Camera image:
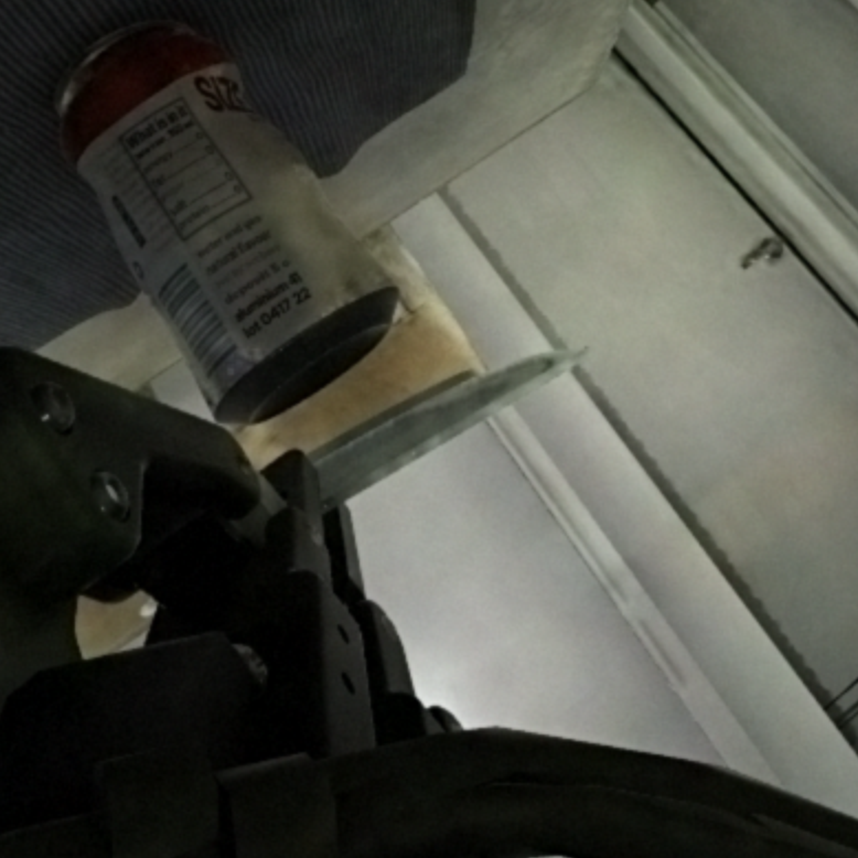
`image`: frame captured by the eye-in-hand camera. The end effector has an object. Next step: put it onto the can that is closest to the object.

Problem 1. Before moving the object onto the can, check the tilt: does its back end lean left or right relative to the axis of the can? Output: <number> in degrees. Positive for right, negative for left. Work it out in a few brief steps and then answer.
Leading end at [356, 435]
10 mm back along its center line: [373, 467]
If it were straight, that would be at [376, 465]
The difference has a component of 3.4 px left
At about 3.58 px/mm, that's 3.4 / 3.58 = 0.9 mm
Its back end leans asin(0.9 / 10) = 5° that way, so its leading end points right
So: -5
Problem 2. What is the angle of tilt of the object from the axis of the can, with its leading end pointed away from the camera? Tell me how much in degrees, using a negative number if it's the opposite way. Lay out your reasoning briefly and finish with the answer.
If it were straight, the object would be seen about 85° from end-on
It's seen about 87° from end-on
Its back end leans 87 - 85 = 2° away from the camera, so its leading end points towards the camera
So: -2
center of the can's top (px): [318, 375]
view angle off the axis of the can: 80 degrees
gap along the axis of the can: 21.7 mm
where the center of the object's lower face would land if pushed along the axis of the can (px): [316, 372]
